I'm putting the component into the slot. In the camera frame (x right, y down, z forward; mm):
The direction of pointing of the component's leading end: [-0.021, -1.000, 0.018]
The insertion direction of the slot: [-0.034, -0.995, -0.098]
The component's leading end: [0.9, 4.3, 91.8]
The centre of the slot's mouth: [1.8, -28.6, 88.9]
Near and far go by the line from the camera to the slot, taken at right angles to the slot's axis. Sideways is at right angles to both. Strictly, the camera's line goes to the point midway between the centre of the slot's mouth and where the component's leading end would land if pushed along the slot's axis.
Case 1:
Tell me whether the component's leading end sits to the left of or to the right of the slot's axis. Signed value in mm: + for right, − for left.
-2.0
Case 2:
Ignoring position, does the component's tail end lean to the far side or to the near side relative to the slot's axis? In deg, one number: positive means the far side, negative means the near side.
-7
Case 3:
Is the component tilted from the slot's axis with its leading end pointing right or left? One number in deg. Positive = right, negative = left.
+1
